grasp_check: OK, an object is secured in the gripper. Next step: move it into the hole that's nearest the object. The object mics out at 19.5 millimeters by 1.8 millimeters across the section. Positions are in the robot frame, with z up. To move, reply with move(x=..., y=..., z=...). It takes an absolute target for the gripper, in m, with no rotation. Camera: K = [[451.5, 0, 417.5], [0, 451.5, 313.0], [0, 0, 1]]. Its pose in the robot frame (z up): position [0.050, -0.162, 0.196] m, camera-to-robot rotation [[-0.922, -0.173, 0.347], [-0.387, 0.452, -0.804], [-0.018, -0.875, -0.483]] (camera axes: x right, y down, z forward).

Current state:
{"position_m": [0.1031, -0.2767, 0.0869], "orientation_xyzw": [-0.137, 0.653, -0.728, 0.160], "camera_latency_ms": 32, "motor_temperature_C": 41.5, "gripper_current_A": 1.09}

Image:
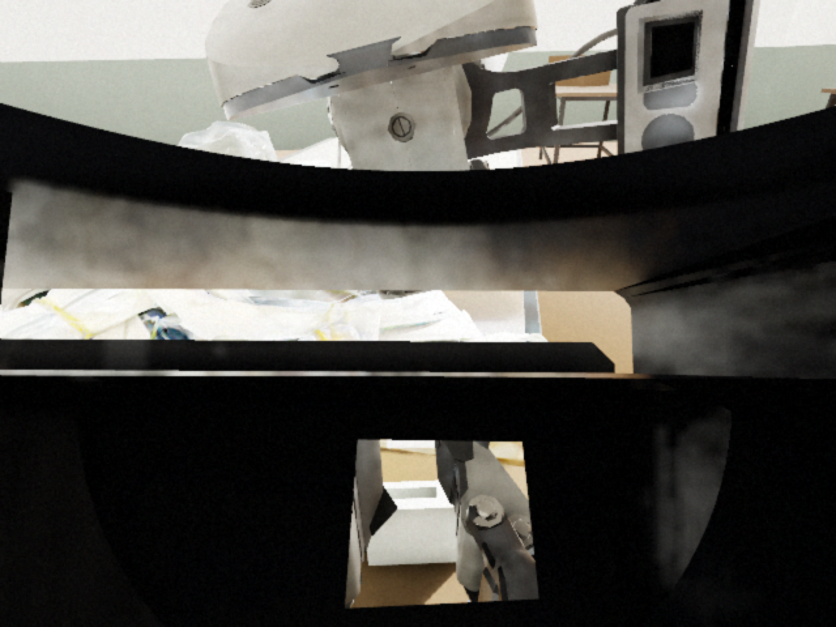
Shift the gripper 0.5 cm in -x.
move(x=0.0981, y=-0.2767, z=0.0869)

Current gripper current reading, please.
1.09 A

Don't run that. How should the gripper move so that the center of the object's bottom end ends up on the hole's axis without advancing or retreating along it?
move(x=0.1067, y=-0.2805, z=0.0869)
